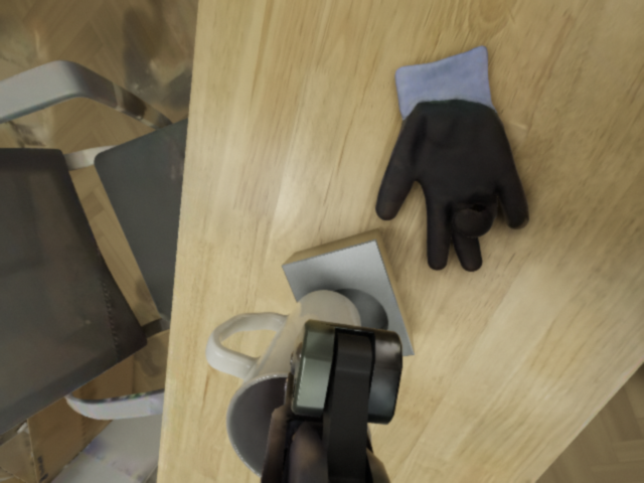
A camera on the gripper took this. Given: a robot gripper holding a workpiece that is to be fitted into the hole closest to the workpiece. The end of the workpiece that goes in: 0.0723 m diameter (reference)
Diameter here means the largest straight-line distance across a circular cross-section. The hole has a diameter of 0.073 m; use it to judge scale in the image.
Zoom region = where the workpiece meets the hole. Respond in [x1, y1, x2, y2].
[220, 190, 440, 410]
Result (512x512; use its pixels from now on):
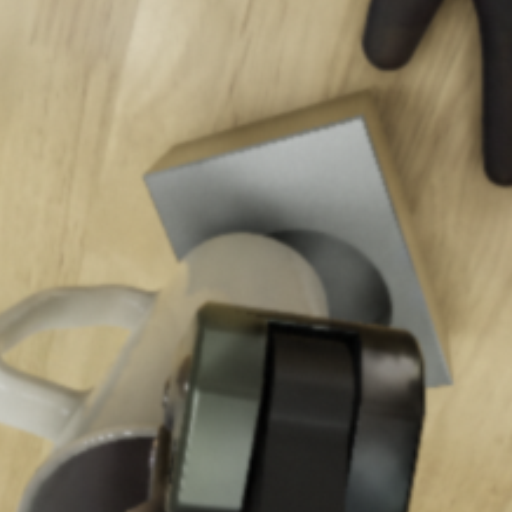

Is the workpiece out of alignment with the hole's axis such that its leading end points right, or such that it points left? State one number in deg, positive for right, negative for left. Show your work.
Leading end at (247,305)
10 mm back along its center line: (244,317)
If it were straight, that would be at (241,318)
The difference has a component of 1.9 px right
At about 2.43 px/mm, that's 1.9 / 2.43 = 0.8 mm
Its back end leans asin(0.8 / 10) = 5° that way, so its leading end points left
Answer: -5

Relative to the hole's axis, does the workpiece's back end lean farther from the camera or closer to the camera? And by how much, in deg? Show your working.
If it were straight, the workpiece would be seen about 36° from end-on
It's seen about 31° from end-on
Its back end leans 36 - 31 = 5° closer to the camera, so its leading end points farther from the camera
Answer: 5 degrees closer
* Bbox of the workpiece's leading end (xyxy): [170, 232, 327, 374]
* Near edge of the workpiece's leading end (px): (269,236)
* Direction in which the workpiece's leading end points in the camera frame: [0.15, -0.24, 0.96]
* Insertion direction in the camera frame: [0.25, -0.29, 0.92]
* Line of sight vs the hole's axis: 34 degrees
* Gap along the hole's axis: 10.9 mm
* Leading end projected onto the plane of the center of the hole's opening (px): (252,291)
